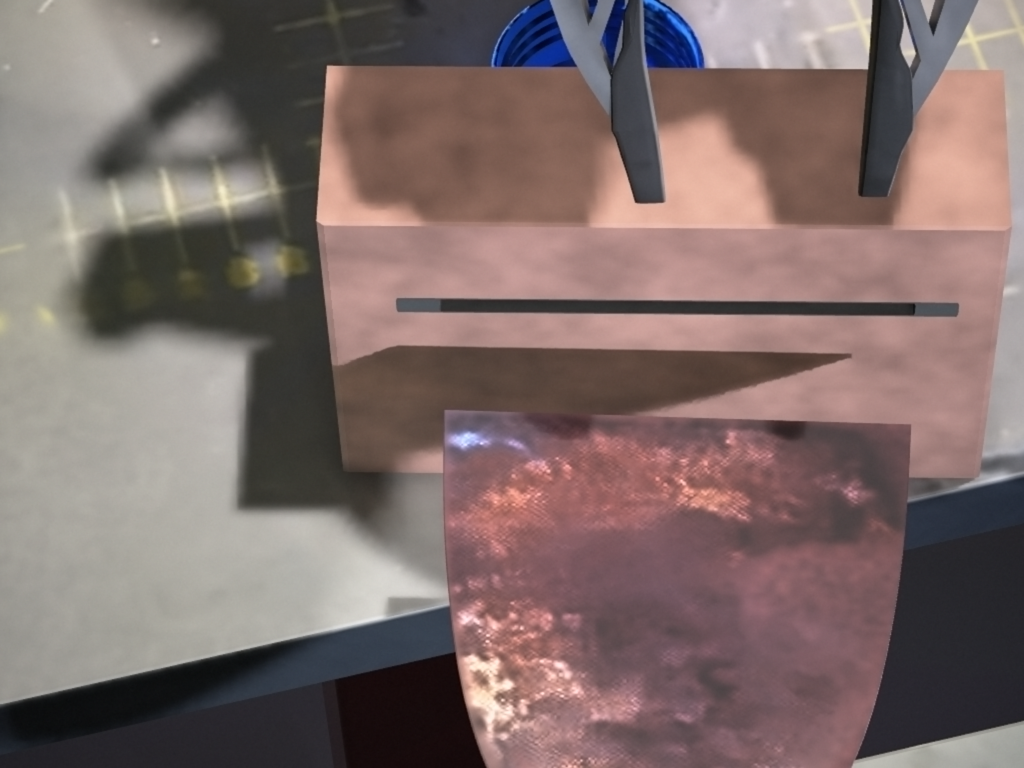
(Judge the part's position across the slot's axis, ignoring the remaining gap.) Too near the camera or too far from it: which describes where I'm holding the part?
Too far from it.
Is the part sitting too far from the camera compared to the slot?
Yes
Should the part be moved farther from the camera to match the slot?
No
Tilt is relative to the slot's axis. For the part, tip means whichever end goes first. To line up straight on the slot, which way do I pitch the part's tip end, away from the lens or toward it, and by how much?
Toward the lens, 12°
